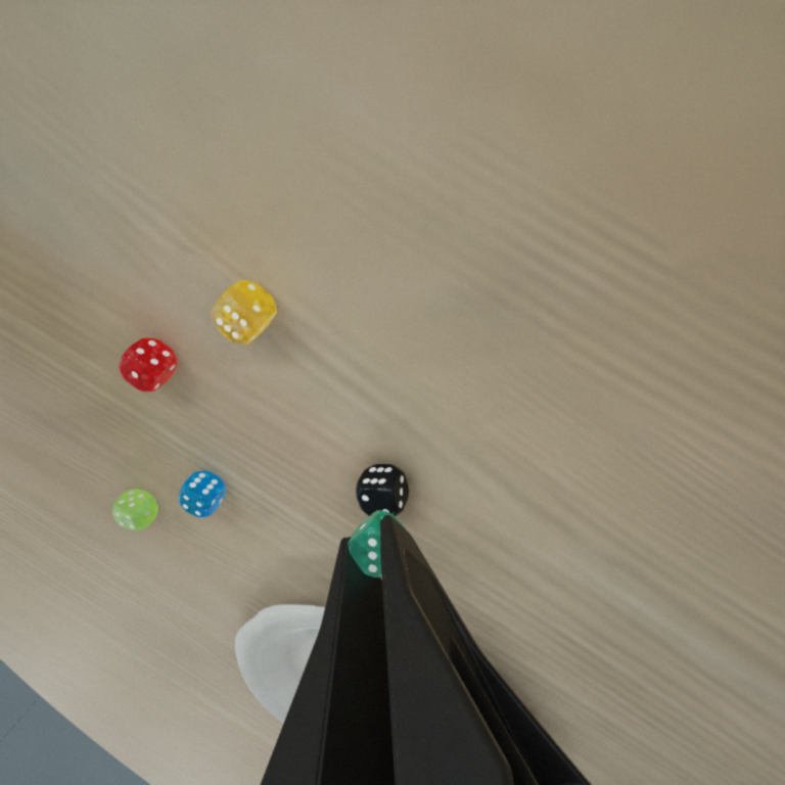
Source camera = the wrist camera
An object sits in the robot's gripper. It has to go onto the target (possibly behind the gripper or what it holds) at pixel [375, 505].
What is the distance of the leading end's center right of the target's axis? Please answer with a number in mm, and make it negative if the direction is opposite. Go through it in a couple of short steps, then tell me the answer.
Leading end at (384, 531), target at (375, 505)
Gap along the axis ≈ 11.0 mm
Pushed straight on, it lands at (395, 507)
Its miss has a component of 18.9 px right
Scale that way ≈ 3.02 px/mm
Offset = 18.9 / 3.02 = 6.3 mm
Answer: 6.3

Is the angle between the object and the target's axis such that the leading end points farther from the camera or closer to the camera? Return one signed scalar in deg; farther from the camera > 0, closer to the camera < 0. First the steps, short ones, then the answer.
If it were straight, the object would be seen about 52° from end-on
It's seen about 32° from end-on
Its back end leans 52 - 32 = 20° closer to the camera, so its leading end points farther from the camera
Answer: 20

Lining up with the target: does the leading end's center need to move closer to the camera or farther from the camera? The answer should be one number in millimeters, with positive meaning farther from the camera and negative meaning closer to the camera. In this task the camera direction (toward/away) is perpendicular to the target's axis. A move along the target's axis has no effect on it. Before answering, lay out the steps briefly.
Leading end at (384, 531), target at (375, 505)
Gap along the axis ≈ 11.0 mm
Pushed straight on, it lands at (395, 507)
Its miss has a component of 7.2 px closer to the camera
Scale that way ≈ 1.99 px/mm
Offset = 7.2 / 1.99 = 3.6 mm
Answer: 3.6
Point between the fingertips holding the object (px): (378, 536)
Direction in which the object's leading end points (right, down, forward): [0.22, -0.24, 0.95]
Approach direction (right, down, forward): [0.33, -0.53, 0.78]
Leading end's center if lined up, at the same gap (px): (363, 529)
